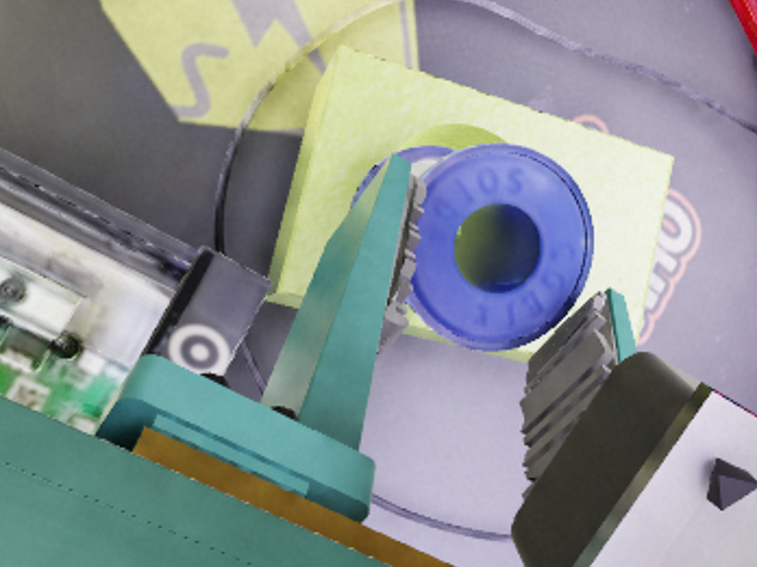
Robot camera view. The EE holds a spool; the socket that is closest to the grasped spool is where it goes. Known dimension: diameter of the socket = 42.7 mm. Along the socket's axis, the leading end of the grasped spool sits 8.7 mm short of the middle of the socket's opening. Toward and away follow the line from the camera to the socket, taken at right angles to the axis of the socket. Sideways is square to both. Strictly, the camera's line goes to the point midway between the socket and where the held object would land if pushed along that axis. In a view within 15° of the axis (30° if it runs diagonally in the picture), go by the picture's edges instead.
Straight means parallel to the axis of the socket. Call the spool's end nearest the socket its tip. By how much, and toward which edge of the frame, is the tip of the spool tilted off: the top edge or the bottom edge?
11° toward the top edge

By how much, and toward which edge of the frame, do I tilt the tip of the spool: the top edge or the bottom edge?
11° toward the bottom edge

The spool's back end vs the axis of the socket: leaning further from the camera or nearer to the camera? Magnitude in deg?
Nearer, 6°

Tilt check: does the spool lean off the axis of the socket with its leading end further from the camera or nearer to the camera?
Further

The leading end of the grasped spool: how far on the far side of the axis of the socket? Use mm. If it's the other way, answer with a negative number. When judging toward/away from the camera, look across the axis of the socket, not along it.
-13.3

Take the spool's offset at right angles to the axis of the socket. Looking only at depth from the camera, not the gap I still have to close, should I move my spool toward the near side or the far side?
Toward the far side.
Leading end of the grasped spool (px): (428, 225)
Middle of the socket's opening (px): (461, 204)
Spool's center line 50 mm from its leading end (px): (493, 249)
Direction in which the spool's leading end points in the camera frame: [-0.31, -0.15, 0.94]
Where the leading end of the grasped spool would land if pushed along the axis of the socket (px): (419, 229)
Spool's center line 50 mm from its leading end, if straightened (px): (496, 194)
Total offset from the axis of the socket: 13.3 mm
